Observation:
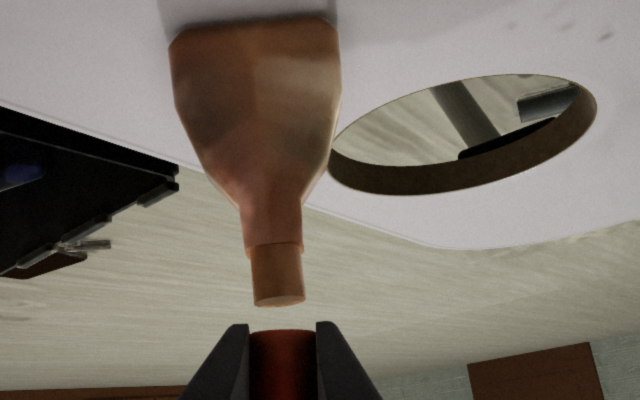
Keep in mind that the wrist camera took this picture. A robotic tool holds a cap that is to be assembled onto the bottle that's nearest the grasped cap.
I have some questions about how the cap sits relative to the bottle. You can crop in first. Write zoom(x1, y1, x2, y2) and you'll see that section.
zoom(220, 250, 370, 400)
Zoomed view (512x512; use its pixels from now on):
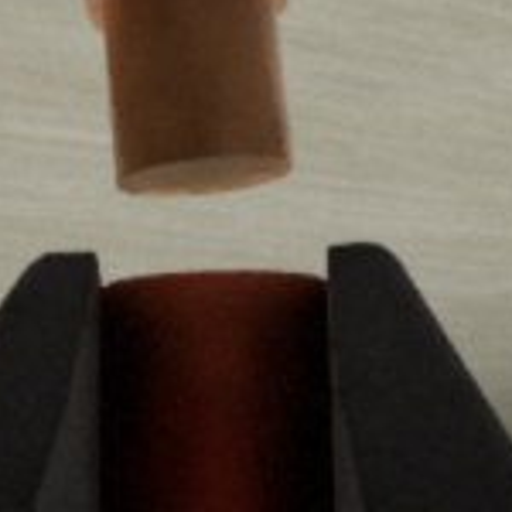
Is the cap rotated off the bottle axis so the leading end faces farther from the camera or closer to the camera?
closer
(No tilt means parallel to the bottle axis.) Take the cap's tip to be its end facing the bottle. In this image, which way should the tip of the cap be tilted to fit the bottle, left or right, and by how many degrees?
Left, 5 degrees
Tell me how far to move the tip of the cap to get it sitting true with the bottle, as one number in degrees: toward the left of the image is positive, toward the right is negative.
5°
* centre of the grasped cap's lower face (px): (214, 280)
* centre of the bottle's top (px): (205, 176)
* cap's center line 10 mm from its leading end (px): (217, 485)
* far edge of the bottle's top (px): (207, 194)
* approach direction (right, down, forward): [-0.12, -0.93, 0.35]
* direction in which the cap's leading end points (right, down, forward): [-0.03, -0.95, 0.30]
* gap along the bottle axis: 0.54 cm
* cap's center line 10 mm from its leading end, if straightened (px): (234, 484)
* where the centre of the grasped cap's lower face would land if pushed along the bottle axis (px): (204, 175)
